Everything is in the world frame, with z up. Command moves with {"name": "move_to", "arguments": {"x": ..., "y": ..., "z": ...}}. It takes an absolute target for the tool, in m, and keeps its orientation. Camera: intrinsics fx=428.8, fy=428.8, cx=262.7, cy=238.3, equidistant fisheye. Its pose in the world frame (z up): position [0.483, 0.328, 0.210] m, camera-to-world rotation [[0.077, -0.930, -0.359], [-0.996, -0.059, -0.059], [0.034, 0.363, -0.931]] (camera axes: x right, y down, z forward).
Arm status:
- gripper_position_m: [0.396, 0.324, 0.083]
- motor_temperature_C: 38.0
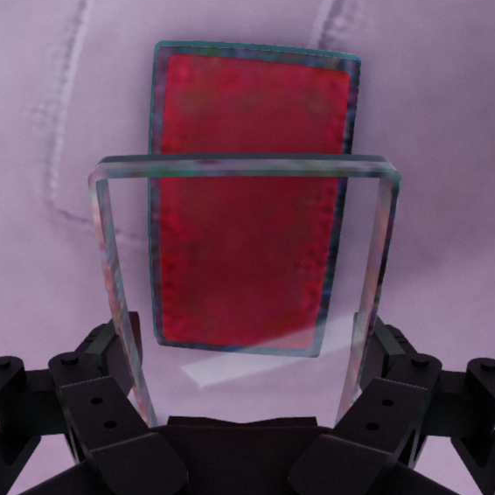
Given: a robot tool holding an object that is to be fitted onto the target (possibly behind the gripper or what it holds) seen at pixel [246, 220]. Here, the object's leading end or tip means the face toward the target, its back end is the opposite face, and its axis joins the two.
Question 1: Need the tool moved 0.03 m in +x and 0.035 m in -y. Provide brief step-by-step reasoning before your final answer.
Now at [0.396, 0.324, 0.083]
Move by [0.030, -0.035, 0.000]
x: 0.396 + 0.030 = 0.426
y: 0.324 - 0.035 = 0.289
z: 0.083 + 0.000 = 0.083
=> {"name": "move_to", "arguments": {"x": 0.426, "y": 0.289, "z": 0.083}}

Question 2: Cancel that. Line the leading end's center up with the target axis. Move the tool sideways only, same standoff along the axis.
{"name": "move_to", "arguments": {"x": 0.427, "y": 0.325, "z": 0.083}}
